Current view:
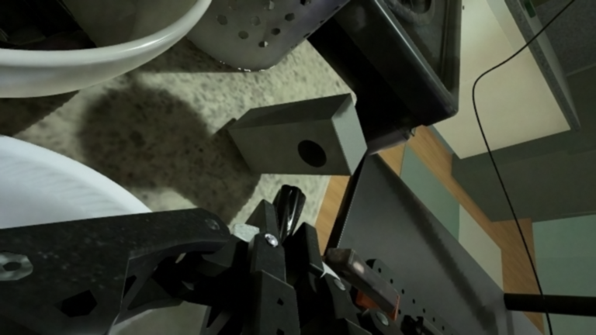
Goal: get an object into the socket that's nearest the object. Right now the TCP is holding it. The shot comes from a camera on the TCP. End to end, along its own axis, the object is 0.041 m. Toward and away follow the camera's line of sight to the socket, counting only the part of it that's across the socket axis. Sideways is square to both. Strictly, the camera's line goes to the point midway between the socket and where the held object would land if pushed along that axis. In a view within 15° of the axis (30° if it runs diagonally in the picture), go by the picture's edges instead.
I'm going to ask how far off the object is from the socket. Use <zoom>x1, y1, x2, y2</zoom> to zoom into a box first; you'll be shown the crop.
<zoom>230, 130, 350, 250</zoom>
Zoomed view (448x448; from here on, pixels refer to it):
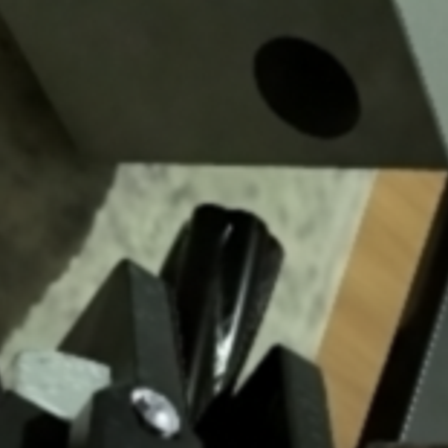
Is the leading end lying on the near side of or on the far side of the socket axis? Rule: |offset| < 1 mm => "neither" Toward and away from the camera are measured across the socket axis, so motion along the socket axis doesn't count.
Far side
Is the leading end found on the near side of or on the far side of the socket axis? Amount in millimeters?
Far side, 12 mm
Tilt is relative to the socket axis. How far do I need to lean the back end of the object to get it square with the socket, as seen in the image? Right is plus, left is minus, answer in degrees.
-11°
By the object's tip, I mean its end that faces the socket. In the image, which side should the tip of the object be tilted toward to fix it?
Right
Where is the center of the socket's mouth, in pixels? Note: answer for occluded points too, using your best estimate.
(306,89)
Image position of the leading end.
(234,237)
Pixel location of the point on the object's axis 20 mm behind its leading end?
(190,349)
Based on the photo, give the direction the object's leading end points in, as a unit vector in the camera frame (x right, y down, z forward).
[0.29, -0.69, 0.67]
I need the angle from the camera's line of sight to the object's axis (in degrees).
53°
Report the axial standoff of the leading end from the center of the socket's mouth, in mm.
21 mm
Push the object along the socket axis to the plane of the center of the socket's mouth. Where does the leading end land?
(297,147)
